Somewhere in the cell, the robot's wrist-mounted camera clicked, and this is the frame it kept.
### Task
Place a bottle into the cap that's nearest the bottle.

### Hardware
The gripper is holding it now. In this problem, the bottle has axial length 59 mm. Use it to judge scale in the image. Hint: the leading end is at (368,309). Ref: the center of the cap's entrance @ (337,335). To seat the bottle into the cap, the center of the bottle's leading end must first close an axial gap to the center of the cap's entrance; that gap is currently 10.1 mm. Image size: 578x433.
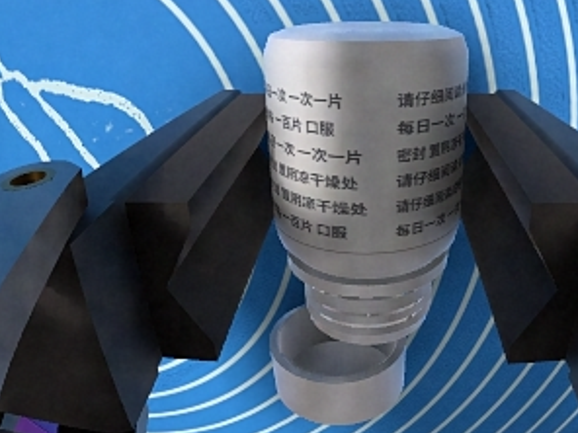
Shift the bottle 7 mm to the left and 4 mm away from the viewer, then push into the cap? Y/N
Yes. It's already straight, so go ahead.
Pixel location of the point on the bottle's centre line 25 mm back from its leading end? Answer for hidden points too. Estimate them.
(367,203)
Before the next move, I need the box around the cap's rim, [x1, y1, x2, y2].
[277, 301, 396, 375]
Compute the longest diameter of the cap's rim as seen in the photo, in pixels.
119
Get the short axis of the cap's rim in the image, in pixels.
74
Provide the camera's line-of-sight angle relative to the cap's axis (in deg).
51.4
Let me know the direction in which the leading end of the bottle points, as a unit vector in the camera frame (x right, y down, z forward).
[-0.01, 0.93, 0.38]
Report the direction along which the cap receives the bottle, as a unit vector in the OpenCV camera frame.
[-0.01, 0.92, 0.40]
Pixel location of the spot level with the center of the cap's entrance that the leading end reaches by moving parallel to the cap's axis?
(369,345)
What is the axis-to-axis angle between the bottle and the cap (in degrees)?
1.1
